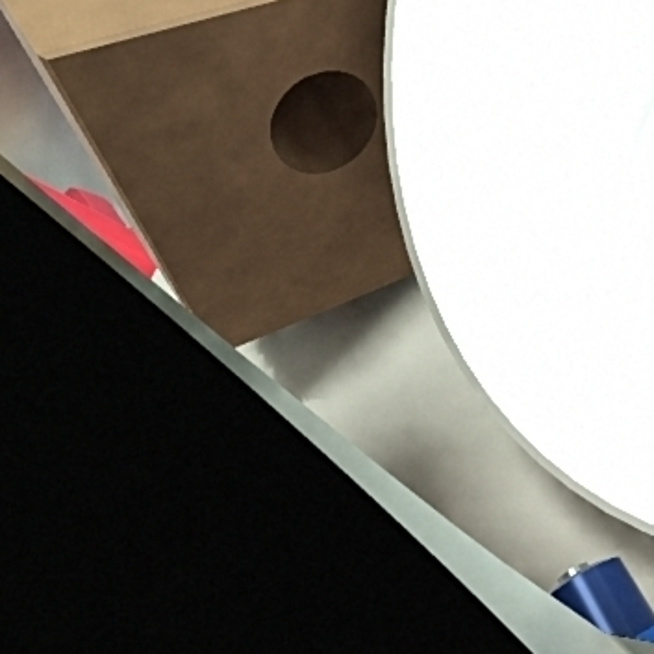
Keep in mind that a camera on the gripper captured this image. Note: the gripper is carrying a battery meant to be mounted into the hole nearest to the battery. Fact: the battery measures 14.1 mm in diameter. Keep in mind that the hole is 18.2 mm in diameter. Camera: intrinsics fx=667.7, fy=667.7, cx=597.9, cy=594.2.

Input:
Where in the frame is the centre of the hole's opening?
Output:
[325, 125]
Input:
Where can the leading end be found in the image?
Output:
[572, 571]
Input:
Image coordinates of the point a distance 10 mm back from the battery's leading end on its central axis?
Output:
[607, 629]
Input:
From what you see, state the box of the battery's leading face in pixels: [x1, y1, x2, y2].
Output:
[537, 549, 606, 593]
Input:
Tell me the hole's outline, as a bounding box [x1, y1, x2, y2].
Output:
[270, 70, 377, 174]
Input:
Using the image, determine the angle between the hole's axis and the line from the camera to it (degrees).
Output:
50 deg
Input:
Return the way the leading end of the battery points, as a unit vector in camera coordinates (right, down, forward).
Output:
[-0.52, -0.84, 0.12]
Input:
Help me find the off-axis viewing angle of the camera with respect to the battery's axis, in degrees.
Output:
80 deg
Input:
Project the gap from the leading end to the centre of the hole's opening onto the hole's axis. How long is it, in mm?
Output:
82 mm
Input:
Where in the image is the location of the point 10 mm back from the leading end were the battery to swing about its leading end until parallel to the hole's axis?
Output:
[609, 628]
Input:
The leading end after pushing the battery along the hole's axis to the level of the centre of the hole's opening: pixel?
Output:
[275, 115]
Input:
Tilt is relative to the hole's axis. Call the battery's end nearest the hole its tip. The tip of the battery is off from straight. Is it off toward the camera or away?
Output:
away
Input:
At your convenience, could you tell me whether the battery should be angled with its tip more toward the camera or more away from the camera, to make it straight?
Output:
Toward
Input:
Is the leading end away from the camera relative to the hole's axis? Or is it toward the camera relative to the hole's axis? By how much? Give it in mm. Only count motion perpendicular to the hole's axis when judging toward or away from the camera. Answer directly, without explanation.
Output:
toward, 7 mm
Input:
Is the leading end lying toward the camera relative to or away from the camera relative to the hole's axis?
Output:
toward
